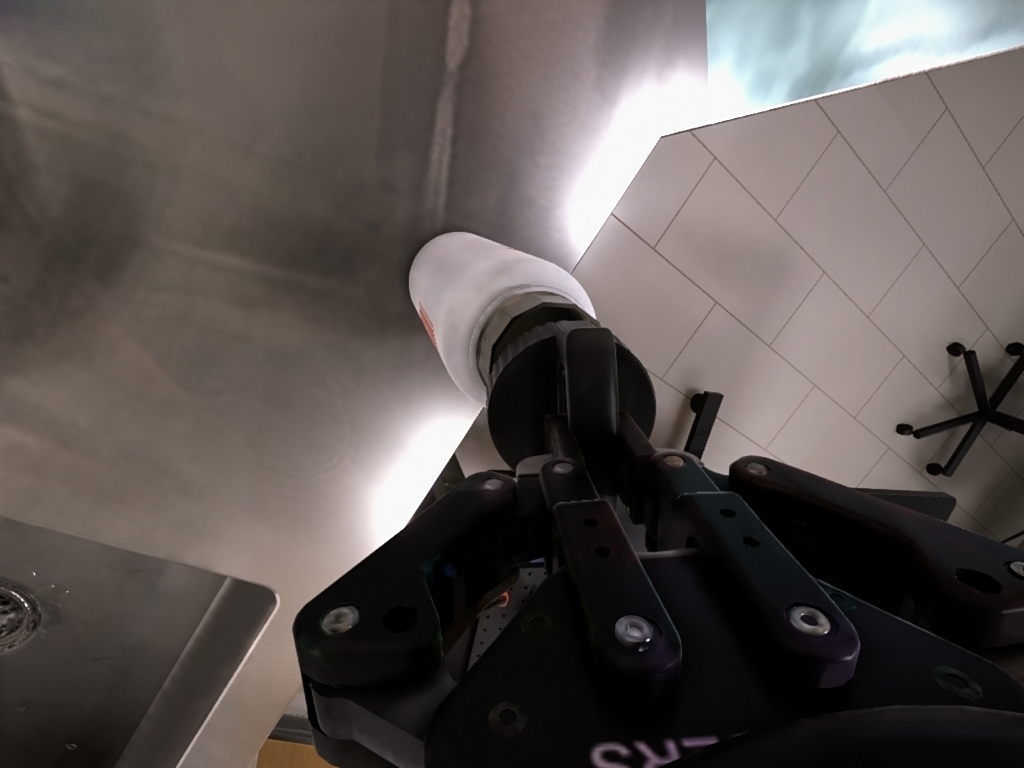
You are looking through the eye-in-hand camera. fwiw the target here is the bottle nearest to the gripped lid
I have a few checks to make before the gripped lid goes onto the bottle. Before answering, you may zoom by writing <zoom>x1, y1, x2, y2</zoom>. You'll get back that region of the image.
<zoom>380, 250, 700, 570</zoom>
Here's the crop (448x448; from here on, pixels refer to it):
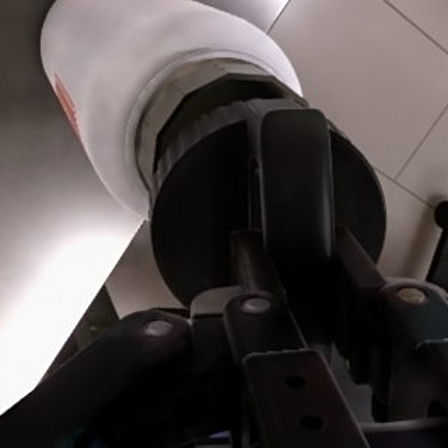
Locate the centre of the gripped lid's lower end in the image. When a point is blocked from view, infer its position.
(258, 206)
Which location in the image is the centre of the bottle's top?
(238, 161)
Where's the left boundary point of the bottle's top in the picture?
(151, 170)
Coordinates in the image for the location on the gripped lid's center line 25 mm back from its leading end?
(271, 237)
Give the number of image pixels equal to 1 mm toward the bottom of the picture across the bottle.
2.7
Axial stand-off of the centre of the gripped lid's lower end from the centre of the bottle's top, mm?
25.7 mm
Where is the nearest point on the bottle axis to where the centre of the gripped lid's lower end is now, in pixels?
(267, 187)
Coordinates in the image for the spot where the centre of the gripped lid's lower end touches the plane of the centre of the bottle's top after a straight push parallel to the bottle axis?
(229, 178)
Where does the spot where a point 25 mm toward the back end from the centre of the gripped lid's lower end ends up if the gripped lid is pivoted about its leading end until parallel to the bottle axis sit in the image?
(291, 240)
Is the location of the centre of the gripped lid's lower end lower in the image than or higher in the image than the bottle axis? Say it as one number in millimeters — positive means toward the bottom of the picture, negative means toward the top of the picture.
6.0
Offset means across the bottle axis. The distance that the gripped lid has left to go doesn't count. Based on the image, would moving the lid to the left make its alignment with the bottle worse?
Yes
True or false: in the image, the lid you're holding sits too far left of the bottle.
True
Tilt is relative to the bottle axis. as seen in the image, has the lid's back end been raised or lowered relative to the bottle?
it's been raised.
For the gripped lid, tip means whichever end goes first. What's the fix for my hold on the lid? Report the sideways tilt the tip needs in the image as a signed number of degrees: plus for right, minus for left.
-14°
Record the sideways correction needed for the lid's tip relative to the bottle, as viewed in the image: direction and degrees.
Left, 14°
